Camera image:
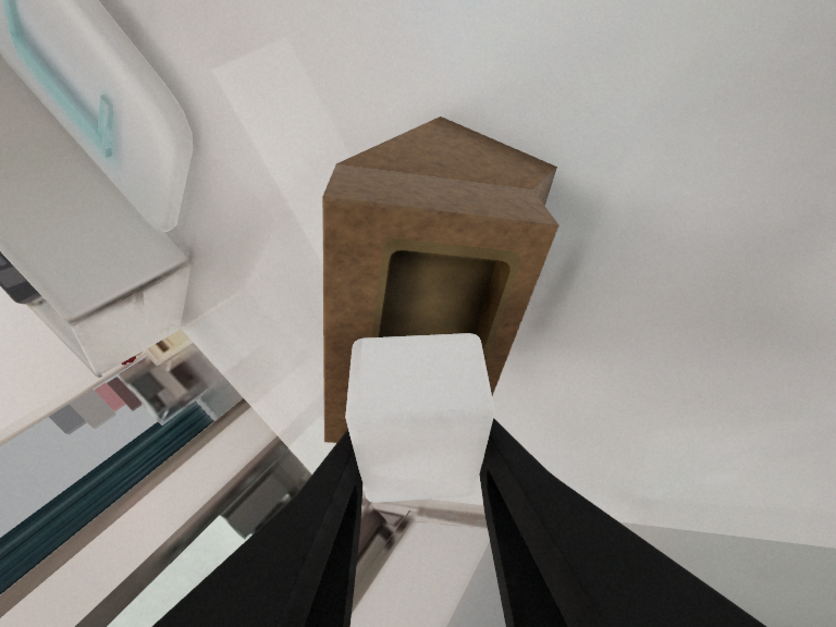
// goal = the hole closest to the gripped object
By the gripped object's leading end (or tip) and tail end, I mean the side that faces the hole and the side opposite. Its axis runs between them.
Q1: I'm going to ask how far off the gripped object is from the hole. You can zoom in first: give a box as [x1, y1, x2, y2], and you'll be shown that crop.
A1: [270, 120, 590, 440]
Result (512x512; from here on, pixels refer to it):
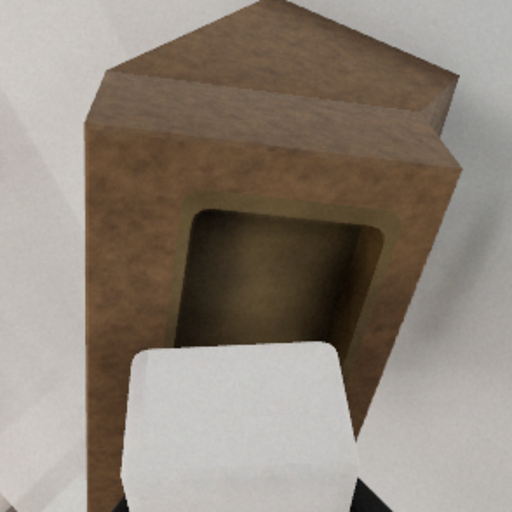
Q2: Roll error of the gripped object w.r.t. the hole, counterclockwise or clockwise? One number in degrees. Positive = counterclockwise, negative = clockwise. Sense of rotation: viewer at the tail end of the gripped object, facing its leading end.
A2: 9.6
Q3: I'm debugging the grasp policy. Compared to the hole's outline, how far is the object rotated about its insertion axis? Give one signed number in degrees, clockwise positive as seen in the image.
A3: -9.6°
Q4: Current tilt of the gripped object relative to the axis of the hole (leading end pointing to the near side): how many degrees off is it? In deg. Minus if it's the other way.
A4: 8.5
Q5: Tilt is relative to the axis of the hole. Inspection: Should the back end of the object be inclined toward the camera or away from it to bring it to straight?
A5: The back end should be inclined 8.5° toward the camera.
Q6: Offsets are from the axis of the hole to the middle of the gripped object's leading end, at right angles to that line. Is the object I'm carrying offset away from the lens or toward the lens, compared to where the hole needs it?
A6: It's offset away from the lens.
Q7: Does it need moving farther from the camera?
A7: No.
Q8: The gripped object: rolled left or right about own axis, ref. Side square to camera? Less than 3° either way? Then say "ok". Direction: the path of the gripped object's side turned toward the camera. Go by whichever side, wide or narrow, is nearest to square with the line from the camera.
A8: ok
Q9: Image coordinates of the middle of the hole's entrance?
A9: (262, 338)
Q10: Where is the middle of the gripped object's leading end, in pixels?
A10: (234, 434)
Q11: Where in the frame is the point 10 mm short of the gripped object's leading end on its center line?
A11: (236, 482)
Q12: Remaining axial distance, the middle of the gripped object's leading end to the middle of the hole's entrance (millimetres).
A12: 17.6 mm
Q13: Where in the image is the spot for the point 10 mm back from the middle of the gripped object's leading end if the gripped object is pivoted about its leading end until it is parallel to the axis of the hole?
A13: (236, 478)
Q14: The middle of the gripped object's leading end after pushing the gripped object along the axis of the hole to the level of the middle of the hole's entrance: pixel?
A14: (231, 369)
